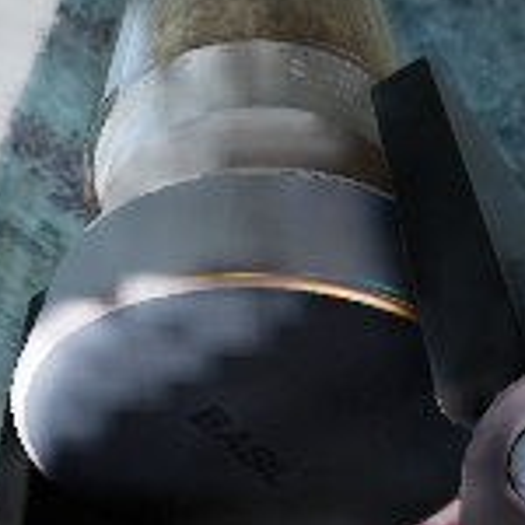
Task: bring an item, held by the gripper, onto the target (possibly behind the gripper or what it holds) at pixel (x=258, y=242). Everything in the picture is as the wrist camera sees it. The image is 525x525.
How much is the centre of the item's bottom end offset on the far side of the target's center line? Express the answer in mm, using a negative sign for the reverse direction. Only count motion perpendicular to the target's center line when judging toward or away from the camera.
0.3

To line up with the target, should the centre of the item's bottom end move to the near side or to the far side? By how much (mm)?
0.3 mm to the near side

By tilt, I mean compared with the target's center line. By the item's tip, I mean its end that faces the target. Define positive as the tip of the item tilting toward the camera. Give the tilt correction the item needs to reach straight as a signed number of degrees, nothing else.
6

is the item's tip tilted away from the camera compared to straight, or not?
yes

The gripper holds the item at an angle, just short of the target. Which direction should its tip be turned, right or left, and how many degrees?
Left, 2 degrees

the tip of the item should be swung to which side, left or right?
left

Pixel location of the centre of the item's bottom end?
(265, 343)

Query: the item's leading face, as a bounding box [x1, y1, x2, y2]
[49, 163, 481, 463]

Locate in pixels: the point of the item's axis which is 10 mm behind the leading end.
(263, 420)

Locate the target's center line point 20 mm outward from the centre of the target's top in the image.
(262, 387)

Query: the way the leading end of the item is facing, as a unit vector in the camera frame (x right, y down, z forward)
[0.03, -0.47, 0.88]

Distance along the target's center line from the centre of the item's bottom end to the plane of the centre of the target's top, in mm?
14.3 mm

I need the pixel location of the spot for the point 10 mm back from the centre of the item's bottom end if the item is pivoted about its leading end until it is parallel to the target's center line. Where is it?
(267, 426)

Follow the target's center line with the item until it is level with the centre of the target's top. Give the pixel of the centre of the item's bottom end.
(262, 244)
